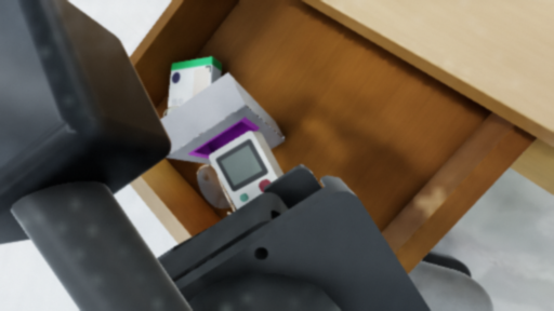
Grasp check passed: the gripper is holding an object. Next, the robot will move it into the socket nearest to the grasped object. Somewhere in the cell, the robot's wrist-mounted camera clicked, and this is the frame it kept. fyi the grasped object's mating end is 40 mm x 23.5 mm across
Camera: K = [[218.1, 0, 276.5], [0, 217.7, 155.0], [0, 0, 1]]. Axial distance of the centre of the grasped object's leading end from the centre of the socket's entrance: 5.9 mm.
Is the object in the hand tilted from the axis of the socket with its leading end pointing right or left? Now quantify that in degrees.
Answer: Left, 2 degrees
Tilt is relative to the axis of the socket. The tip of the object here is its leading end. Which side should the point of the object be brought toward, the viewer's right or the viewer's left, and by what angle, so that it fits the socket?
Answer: The viewer's right, 2°
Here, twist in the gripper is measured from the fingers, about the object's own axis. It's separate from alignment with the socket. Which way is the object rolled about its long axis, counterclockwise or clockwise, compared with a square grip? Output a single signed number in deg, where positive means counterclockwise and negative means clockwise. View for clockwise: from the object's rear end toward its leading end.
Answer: 6
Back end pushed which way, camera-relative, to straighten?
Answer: Toward the camera.
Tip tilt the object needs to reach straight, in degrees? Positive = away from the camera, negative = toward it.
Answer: +11°
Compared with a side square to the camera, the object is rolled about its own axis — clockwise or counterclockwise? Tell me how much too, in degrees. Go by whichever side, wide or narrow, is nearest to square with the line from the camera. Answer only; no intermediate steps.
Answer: Counterclockwise, 20 degrees
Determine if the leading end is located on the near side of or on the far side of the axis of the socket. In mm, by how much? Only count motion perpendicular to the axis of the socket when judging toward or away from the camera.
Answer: Can't tell exactly from this view: probably between 8 mm to the near side and 2 mm to the far side. A closer look or another angle would help.
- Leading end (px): (234, 142)
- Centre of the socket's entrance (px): (226, 140)
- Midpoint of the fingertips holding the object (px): (265, 203)
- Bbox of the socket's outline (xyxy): [193, 121, 255, 156]
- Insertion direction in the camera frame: [-0.47, -0.85, 0.23]
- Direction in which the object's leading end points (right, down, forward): [-0.48, -0.88, 0.03]
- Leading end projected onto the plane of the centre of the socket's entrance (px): (231, 136)
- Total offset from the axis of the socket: 6 mm
